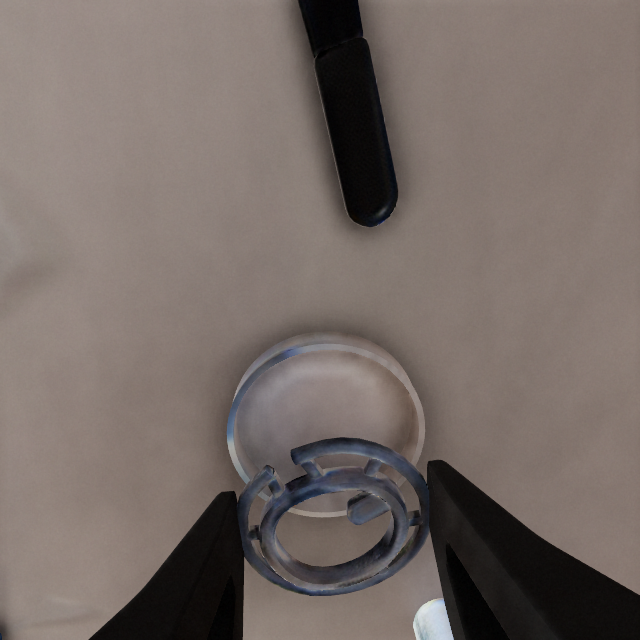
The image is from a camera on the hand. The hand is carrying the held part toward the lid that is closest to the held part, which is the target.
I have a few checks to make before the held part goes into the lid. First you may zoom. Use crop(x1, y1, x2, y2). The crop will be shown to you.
crop(160, 250, 550, 640)
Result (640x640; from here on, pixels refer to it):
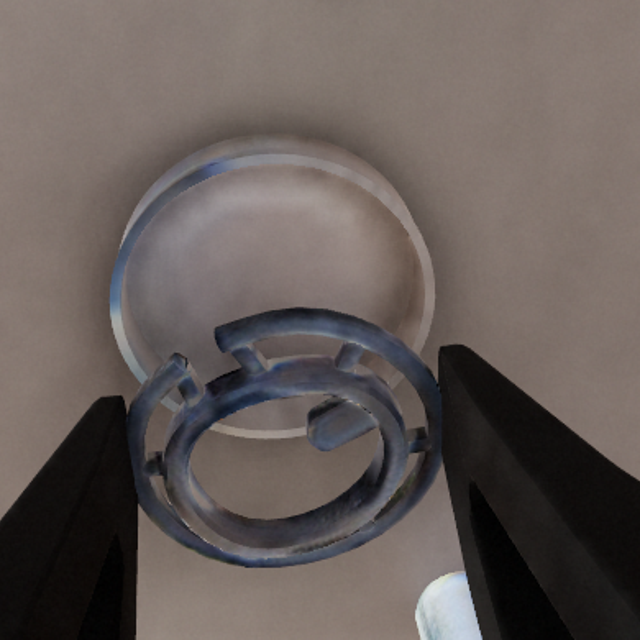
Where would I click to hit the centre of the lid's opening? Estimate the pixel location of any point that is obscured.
(273, 304)
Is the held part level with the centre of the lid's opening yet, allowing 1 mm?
No
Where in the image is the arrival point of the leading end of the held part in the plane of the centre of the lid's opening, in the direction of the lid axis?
(269, 316)
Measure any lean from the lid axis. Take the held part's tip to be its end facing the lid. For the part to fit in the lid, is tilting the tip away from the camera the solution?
Yes
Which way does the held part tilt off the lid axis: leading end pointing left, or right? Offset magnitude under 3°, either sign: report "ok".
ok
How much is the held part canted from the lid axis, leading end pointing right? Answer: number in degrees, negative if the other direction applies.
0
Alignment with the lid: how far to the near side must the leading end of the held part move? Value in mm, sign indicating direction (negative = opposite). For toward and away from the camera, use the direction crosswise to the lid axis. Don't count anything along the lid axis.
1.9
